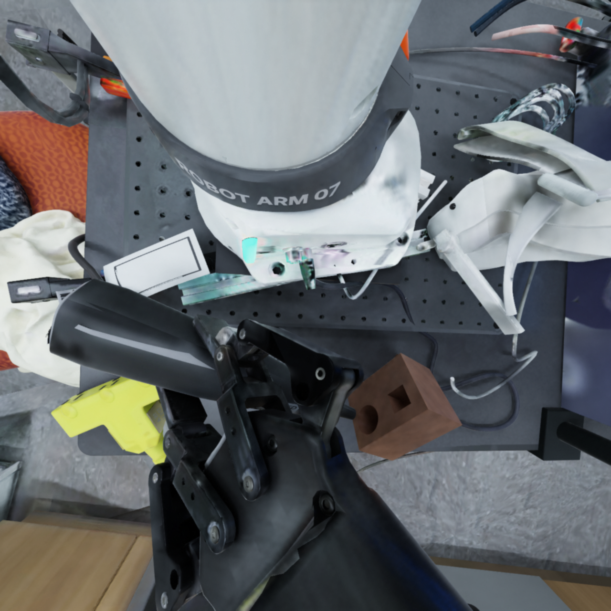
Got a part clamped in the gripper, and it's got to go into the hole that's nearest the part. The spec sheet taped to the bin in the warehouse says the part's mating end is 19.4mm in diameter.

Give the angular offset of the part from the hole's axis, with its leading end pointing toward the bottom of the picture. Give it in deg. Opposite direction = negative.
-1.3
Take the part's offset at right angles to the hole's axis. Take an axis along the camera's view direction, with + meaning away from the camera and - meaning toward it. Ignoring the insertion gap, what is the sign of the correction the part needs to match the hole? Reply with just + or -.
-
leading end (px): (352, 413)
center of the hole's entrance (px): (367, 419)
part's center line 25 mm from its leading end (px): (330, 406)
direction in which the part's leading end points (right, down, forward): [0.81, 0.43, 0.39]
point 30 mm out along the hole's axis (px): (342, 410)
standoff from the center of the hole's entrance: 16.0 mm
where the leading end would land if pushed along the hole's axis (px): (364, 418)
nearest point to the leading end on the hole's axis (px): (354, 414)
